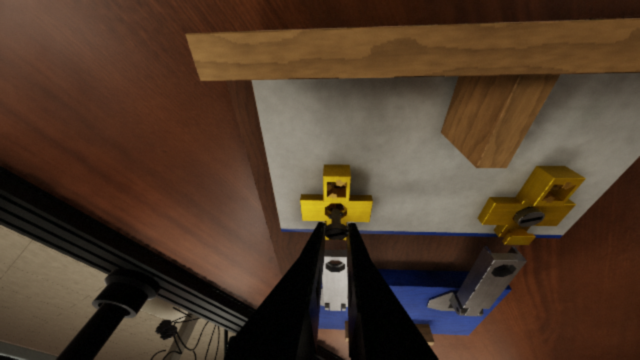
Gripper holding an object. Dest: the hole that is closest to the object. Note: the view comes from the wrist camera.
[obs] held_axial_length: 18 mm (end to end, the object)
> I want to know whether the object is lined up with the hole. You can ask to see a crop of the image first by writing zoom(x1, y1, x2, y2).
zoom(290, 180, 390, 280)
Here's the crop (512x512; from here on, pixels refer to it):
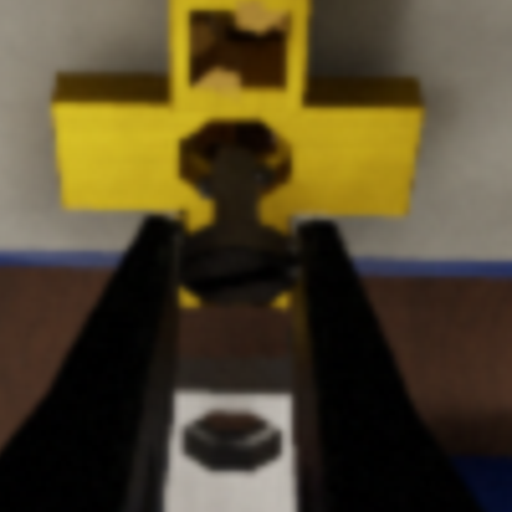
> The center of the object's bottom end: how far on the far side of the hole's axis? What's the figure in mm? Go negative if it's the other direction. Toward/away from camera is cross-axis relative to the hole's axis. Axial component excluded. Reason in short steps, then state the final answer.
Leading end at (234, 153), hole at (234, 161)
Gap along the axis ≈ 0.5 mm
Pushed straight in, it lands at (234, 151)
Its miss has a component of 10.3 px towards the camera
Scale that way ≈ 5.47 px/mm
Offset = 10.3 / 5.47 = 1.9 mm
=> -1.9
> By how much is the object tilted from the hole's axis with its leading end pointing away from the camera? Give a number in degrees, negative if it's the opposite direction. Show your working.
If it were straight, the object would be seen about 44° from end-on
It's seen about 56° from end-on
Its back end leans 56 - 44 = 12° away from the camera, so its leading end points towards the camera
=> -12
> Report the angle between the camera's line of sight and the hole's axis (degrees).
44°
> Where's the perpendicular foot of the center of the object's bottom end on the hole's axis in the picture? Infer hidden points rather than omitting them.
(234, 163)
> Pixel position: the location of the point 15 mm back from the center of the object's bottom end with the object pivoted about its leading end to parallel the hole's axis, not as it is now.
(235, 240)
